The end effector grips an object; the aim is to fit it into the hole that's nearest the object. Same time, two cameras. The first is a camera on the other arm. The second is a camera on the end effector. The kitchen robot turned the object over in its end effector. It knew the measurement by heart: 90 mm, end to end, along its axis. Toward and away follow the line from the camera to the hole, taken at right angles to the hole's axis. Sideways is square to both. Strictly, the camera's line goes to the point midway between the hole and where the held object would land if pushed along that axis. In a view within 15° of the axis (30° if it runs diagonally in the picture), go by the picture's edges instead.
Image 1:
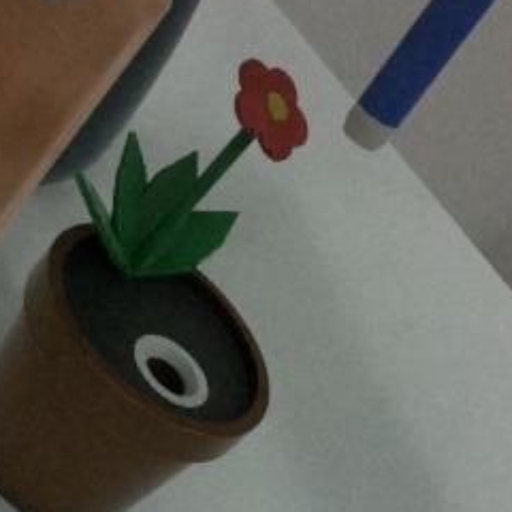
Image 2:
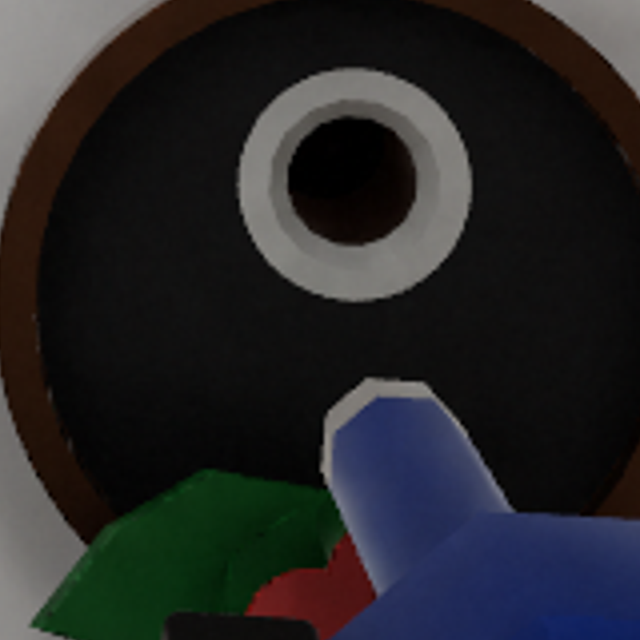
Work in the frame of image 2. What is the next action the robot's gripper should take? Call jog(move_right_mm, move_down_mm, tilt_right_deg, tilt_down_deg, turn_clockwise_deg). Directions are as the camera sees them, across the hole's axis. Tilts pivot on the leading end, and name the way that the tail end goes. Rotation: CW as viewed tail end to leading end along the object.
jog(3.9, -9.4, -4, -6, 0)
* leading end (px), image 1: (358, 138)
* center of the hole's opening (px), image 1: (171, 370)
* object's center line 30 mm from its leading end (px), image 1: (446, 21)
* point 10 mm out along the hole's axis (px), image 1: (196, 344)
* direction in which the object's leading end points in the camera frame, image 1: [-0.49, 0.67, 0.55]
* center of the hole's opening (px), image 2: (354, 184)
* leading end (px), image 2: (384, 435)
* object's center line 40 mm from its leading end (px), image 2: (486, 629)
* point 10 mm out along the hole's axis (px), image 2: (363, 199)
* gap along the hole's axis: 70.3 mm
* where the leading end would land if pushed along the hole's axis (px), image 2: (313, 283)
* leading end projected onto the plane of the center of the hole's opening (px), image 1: (166, 340)
